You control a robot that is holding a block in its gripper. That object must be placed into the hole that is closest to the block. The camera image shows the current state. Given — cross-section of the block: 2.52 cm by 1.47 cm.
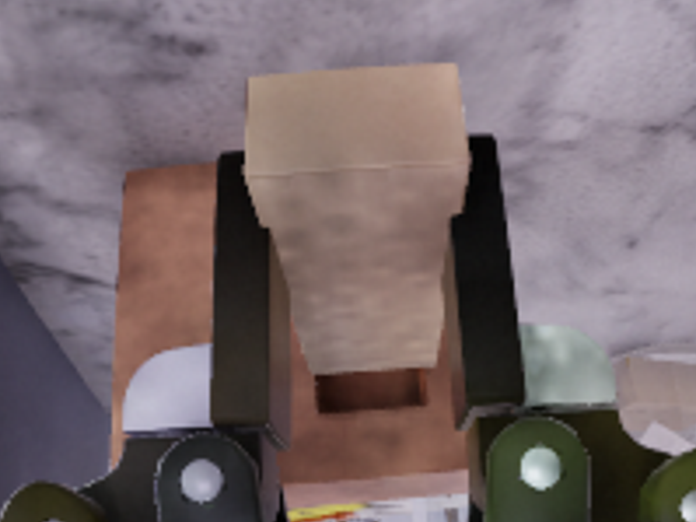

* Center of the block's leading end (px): (371, 336)
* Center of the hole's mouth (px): (370, 377)
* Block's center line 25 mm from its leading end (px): (367, 287)
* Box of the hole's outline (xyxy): [312, 341, 429, 414]
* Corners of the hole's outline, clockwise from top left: (312, 349), (420, 341), (429, 405), (317, 414)
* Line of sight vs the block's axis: 20°
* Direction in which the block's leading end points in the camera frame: [0.01, 0.29, 0.96]
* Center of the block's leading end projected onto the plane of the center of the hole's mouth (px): (365, 404)
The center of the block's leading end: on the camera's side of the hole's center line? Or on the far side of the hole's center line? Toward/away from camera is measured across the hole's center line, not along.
Camera's side
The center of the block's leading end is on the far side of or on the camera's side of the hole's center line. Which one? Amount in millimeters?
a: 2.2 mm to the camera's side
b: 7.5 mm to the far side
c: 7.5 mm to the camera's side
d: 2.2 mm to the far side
c
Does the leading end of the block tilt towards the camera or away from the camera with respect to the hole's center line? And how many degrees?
Away, 5°
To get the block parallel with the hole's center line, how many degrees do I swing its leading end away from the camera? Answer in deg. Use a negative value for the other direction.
-5
